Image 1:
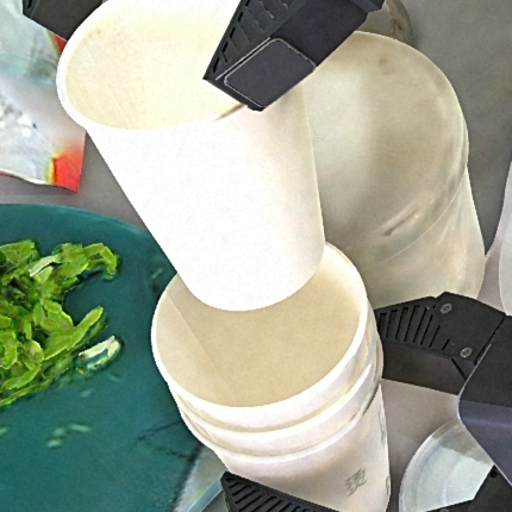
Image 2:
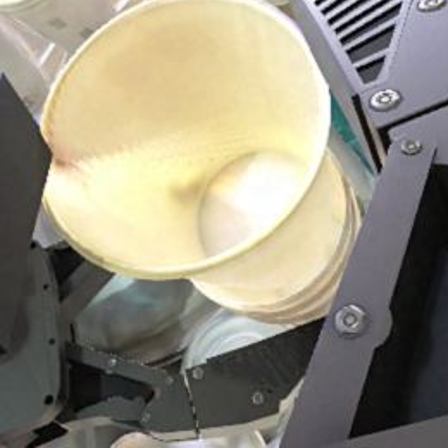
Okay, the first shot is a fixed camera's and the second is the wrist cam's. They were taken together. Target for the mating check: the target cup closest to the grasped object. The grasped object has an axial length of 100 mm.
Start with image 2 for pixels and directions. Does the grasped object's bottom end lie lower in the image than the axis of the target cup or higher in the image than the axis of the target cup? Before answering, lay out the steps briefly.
Leading end at x=264, y=218, target cup at x=257, y=209
Gap along the axis ≈ 18.8 mm
Pushed straight in, it lands at x=279, y=232
Its miss has a component of 25.4 px toward the bottom of the picture
Scale that way ≈ 2.38 px/mm
Offset = 25.4 / 2.38 = 10.7 mm
=> Lower

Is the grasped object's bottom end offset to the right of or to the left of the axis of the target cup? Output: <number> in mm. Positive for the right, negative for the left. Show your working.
Leading end at x=264, y=218, target cup at x=257, y=209
Gap along the axis ≈ 18.8 mm
Pushed straight in, it lands at x=279, y=232
Its miss has a component of 21.5 px to the right
Scale that way ≈ 2.29 px/mm
Offset = 21.5 / 2.29 = 9.4 mm
=> 9.4

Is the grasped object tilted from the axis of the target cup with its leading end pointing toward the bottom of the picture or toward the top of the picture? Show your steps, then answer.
Leading end at x=264, y=218
50 mm back along its center line: x=228, y=176
If it were straight, that would be at x=214, y=170
The difference has a component of 7.8 px toward the bottom of the picture
At about 2.93 px/mm, that's 7.8 / 2.93 = 2.7 mm
Its back end leans asin(2.7 / 50) = 3° that way, so its leading end points toward the top of the picture
=> Up

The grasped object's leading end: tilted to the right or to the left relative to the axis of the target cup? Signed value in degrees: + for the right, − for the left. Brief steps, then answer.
Leading end at x=264, y=218
50 mm back along its center line: x=228, y=176
If it were straight, that would be at x=214, y=170
The difference has a component of 14.0 px to the right
At about 2.89 px/mm, that's 14.0 / 2.89 = 4.8 mm
Its back end leans asin(4.8 / 50) = 6° that way, so its leading end points to the left
=> -6

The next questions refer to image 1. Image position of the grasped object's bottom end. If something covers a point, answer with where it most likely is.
x=253, y=254

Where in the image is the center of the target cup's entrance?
x=257, y=317

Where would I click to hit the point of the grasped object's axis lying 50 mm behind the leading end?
x=216, y=156

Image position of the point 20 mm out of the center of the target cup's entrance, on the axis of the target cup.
x=243, y=285

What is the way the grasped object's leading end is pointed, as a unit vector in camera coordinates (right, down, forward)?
[0.28, 0.67, 0.69]

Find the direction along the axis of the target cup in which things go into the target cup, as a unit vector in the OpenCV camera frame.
[0.27, 0.59, 0.76]

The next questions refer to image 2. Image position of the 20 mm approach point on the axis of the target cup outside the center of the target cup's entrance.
x=240, y=193

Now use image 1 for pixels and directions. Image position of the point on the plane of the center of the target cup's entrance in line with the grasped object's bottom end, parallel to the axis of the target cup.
x=266, y=284

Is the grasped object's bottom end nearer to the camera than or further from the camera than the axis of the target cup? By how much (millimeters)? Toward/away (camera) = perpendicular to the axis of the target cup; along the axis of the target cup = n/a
Further, 12.1 mm

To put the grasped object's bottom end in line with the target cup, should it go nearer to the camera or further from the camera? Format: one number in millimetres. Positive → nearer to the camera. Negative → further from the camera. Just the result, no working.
12.1
